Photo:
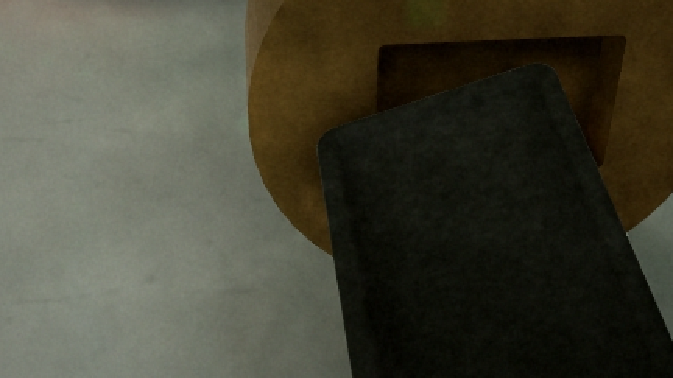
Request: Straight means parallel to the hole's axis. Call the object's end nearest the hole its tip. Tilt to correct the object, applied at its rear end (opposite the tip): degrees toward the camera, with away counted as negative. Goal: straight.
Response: 8°
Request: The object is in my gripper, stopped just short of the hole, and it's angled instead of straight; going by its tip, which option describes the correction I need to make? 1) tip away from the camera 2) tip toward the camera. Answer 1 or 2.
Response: 1
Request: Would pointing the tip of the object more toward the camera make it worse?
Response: Yes
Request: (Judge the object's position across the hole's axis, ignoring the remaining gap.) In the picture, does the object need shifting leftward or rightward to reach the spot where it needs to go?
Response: It needs shifting rightward.
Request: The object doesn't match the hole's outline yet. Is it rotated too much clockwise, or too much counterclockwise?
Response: It's rotated too much counterclockwise.
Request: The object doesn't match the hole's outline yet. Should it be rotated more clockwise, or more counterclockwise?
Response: It should be rotated more clockwise.
